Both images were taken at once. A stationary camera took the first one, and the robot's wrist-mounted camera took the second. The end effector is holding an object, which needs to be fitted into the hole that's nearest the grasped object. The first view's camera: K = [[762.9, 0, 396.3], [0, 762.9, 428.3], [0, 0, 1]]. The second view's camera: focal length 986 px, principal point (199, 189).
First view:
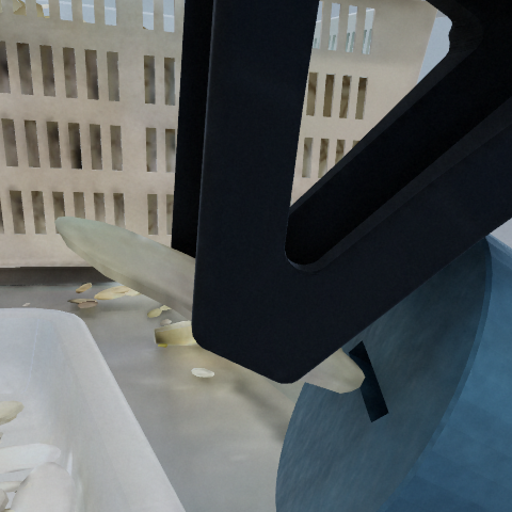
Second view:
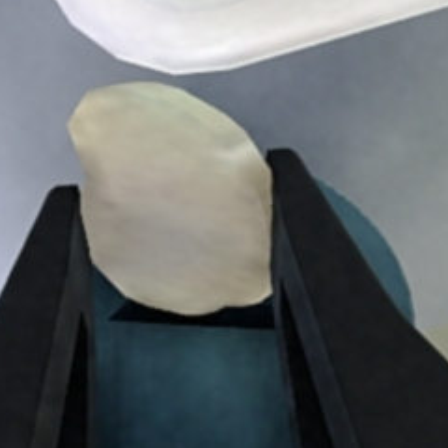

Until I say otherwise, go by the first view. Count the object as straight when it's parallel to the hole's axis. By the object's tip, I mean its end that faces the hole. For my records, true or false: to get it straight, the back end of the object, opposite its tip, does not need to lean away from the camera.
False
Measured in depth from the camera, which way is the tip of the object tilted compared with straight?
Away from the camera
